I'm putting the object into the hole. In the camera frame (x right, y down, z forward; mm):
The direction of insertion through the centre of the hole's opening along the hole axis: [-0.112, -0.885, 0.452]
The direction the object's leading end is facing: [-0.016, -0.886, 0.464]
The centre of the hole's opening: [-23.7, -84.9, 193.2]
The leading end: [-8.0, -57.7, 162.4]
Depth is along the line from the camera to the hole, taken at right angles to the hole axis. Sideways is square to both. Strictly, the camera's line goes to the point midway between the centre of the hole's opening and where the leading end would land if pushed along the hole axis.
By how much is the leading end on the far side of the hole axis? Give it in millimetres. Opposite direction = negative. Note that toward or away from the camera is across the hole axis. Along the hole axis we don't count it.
-14.9
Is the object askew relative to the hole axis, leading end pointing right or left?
Right
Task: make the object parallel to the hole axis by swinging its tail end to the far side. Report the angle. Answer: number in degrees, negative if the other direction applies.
1
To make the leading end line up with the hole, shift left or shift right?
Left
